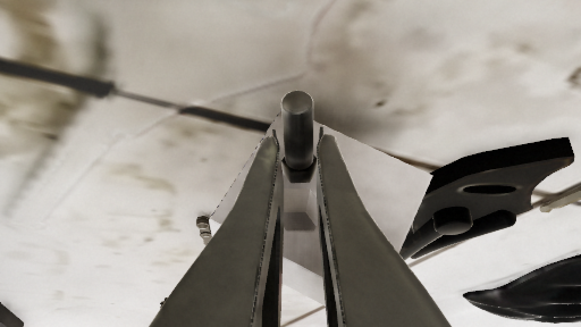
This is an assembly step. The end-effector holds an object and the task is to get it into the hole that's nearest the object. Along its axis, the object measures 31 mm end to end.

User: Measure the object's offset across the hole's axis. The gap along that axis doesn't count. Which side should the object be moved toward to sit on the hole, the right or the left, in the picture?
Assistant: right

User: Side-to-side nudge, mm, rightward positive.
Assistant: 1 mm

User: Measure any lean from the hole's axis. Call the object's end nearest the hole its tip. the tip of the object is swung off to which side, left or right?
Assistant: right

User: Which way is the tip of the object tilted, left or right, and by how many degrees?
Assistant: Right, 6 degrees

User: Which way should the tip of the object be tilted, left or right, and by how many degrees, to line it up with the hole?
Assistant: Left, 6 degrees

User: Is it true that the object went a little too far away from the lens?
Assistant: Yes

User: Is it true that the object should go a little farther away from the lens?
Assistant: No

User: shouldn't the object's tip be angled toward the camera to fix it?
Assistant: no
